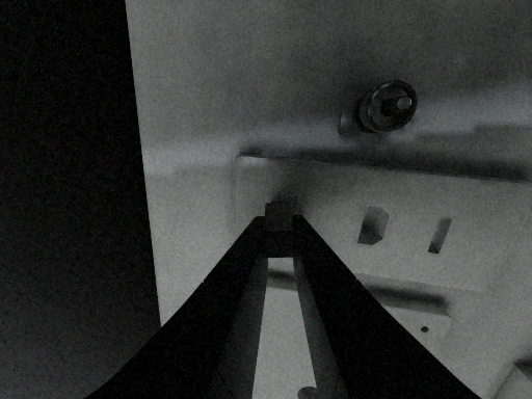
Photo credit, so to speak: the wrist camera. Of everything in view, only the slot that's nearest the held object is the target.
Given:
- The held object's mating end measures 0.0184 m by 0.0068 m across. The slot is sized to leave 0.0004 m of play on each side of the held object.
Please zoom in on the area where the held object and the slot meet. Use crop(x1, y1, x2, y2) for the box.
crop(200, 170, 310, 280)
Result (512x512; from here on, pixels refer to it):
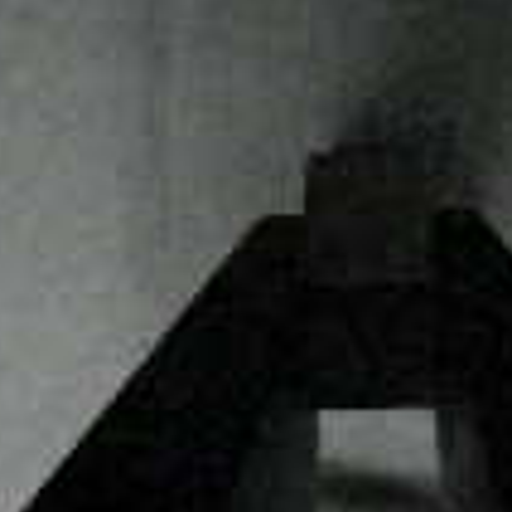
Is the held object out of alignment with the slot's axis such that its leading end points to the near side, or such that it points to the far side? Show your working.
If it were straight, the held object would be seen about 24° from end-on
It's seen about 18° from end-on
Its rear end leans 24 - 18 = 6° to the near side, so its leading end points to the far side
Answer: far side
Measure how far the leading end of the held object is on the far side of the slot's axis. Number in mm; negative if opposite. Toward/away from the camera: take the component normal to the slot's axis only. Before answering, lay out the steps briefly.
Leading end at [373, 234], slot at [410, 210]
Gap along the axis ≈ 1.2 mm
Pushed straight in, it lands at [373, 229]
Its miss has a component of 24.6 px to the far side
Scale that way ≈ 9.51 px/mm
Offset = 24.6 / 9.51 = 2.6 mm
Answer: +2.6
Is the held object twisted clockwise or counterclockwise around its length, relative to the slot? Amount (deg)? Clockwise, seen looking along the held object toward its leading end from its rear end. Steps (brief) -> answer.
Across its leading end, its midline runs from [338, 235] to [407, 232]
Matched to the slot, that would run from [338, 230] to [407, 238]
So it's rolled about 9° counterclockwise
Answer: 9° counterclockwise
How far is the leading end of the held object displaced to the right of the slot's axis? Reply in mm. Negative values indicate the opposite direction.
-3.3
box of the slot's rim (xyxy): [362, 109, 462, 306]
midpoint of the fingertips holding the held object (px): [358, 261]
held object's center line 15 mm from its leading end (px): [371, 291]
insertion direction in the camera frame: [0.14, -0.30, 0.94]
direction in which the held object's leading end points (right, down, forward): [0.07, -0.21, 0.97]
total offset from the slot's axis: 4.2 mm
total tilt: 7°
